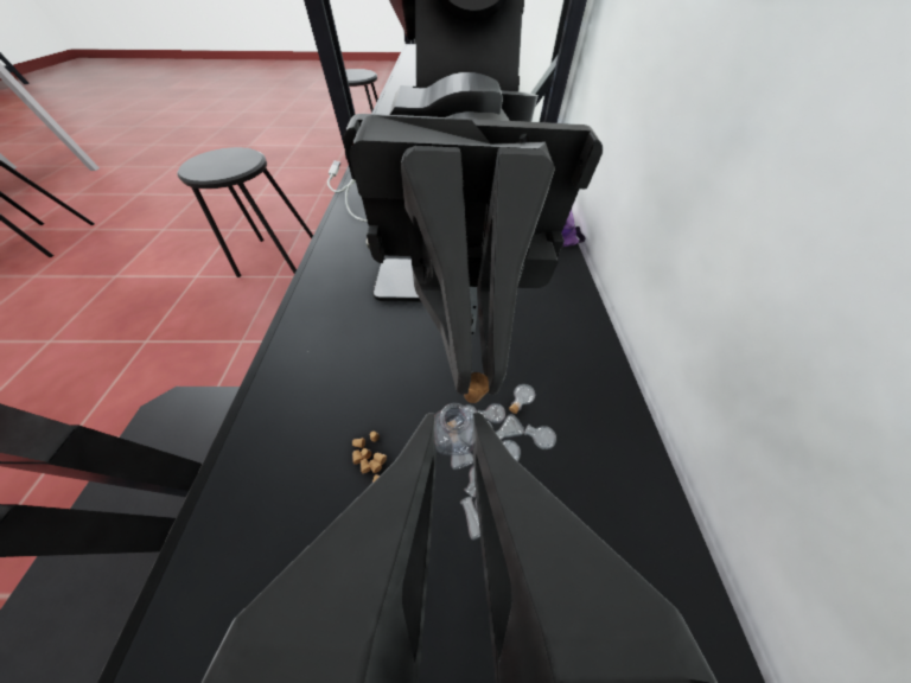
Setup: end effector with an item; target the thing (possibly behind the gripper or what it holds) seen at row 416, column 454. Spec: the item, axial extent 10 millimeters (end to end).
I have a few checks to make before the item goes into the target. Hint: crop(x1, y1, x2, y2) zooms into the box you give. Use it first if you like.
crop(430, 330, 550, 450)
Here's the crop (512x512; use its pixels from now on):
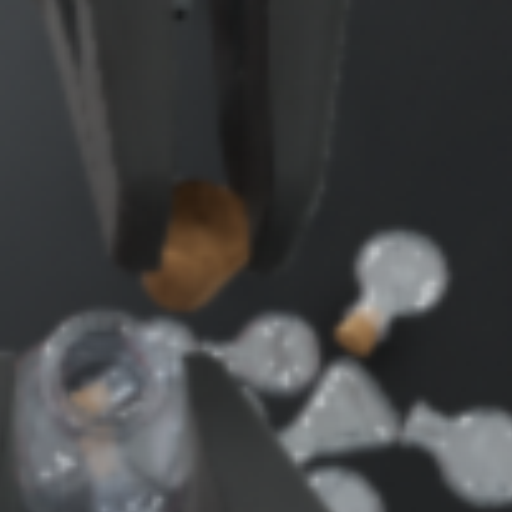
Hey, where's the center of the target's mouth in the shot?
[103, 367]
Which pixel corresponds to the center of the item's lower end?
[174, 286]
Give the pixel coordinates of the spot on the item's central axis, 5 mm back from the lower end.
[191, 252]
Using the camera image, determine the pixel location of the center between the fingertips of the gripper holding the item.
[211, 242]
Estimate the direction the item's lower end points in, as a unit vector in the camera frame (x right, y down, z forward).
[-0.22, 0.66, 0.72]
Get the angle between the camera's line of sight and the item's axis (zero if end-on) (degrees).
35°
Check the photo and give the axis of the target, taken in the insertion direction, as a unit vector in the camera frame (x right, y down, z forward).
[-0.01, 0.58, 0.81]
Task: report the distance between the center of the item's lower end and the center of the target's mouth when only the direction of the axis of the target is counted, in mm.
2.0 mm
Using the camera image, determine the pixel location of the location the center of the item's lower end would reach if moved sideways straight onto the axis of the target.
[103, 357]
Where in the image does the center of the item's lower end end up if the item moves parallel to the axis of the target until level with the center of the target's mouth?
[173, 296]
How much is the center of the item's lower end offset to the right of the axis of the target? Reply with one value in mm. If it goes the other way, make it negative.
5.0
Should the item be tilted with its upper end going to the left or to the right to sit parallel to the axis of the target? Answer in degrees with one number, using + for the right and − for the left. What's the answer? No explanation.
-11
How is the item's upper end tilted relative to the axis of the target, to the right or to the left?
right
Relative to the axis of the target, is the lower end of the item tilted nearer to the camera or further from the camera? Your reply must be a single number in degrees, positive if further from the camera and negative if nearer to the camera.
-8
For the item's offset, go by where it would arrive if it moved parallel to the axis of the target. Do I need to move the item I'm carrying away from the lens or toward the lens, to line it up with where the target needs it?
I need to move it toward the lens.
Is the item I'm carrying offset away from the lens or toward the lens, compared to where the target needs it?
It's offset away from the lens.
